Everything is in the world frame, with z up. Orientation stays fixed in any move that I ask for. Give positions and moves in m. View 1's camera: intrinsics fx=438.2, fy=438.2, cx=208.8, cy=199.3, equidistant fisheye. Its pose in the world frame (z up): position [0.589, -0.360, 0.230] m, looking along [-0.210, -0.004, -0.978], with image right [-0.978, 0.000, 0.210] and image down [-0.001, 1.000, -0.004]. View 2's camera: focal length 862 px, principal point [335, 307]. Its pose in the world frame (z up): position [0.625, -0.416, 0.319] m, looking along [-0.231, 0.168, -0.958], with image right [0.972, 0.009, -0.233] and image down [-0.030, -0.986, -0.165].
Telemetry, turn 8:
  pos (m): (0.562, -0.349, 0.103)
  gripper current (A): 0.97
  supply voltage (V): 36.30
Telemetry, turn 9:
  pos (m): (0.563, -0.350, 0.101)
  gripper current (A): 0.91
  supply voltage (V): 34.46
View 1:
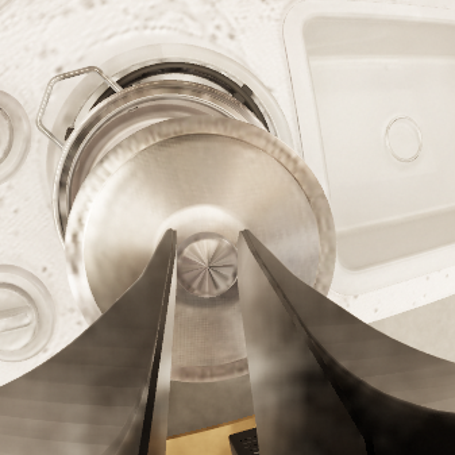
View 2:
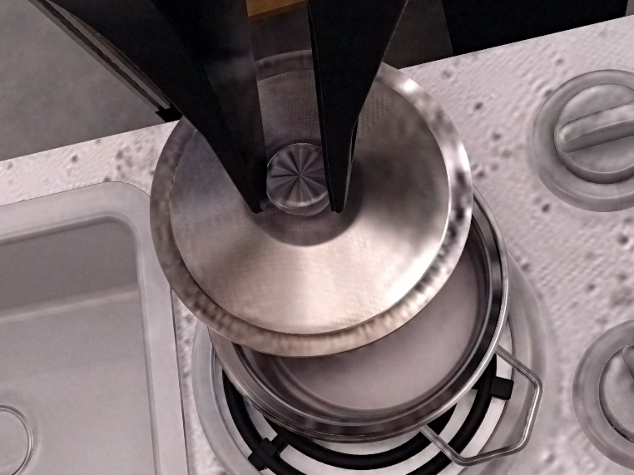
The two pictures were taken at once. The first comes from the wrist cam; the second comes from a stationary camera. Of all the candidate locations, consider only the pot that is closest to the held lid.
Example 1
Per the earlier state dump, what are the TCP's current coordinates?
(0.563, -0.350, 0.101)
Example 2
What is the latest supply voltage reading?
34.46 V
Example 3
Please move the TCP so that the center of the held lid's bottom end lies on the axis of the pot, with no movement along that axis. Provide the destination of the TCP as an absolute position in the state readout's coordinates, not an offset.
(0.568, -0.369, 0.101)
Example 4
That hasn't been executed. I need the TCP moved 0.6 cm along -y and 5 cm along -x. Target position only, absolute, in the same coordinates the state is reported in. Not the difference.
(0.513, -0.356, 0.101)
